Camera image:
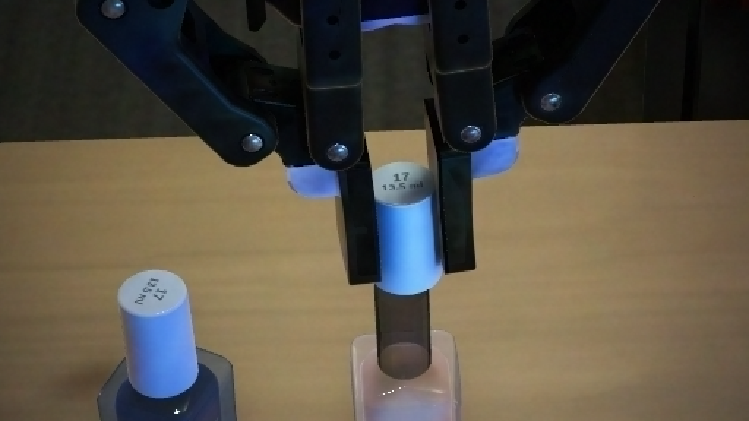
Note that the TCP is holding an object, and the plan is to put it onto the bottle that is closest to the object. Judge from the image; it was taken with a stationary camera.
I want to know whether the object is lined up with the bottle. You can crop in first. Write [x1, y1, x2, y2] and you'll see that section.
[320, 160, 490, 330]
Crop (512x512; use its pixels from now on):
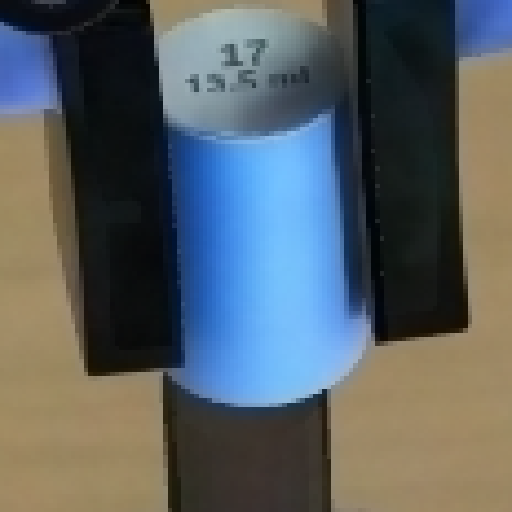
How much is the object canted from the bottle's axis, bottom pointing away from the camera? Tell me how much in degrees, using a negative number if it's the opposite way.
-1
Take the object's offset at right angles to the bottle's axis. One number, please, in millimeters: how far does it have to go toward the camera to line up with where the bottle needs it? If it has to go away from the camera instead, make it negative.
+4.0 mm
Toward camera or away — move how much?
4.0 mm toward the camera.
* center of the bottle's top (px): (244, 381)
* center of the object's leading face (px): (259, 335)
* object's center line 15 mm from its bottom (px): (252, 192)
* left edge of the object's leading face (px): (150, 340)
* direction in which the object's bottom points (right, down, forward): [0.05, 0.76, 0.65]
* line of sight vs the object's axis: 48°
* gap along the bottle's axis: 1.3 mm
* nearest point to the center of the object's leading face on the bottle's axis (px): (243, 370)
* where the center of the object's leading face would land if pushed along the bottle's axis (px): (259, 346)
